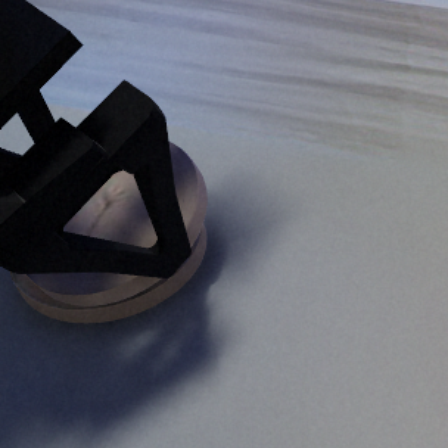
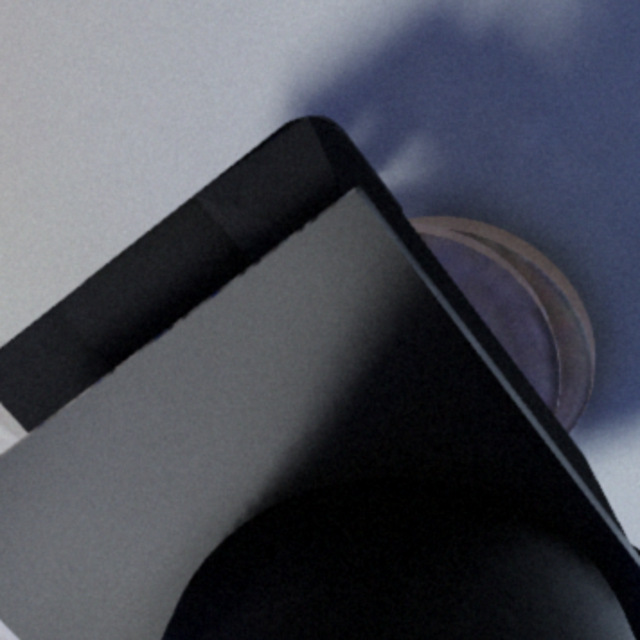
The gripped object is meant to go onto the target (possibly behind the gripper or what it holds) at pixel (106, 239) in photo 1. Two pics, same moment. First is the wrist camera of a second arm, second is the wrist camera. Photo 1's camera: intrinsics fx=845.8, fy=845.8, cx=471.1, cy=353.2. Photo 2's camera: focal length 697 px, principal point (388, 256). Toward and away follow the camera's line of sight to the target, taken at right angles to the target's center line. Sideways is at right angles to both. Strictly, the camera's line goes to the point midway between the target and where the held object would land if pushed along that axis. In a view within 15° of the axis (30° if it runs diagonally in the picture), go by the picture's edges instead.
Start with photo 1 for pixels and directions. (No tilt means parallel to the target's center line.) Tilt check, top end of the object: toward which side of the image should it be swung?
Right

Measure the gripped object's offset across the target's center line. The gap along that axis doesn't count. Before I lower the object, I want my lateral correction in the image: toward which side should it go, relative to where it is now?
The left.

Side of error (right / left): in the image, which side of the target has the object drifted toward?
Right

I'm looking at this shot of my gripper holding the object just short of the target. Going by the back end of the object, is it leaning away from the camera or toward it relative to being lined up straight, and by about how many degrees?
Toward the camera, 4°

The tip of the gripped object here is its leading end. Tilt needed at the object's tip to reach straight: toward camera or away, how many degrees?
Toward, 4°

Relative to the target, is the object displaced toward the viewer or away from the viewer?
Toward the viewer

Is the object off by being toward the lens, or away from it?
Toward the lens, 5.7 mm.

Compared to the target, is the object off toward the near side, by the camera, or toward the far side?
Toward the near side, 5.7 mm.
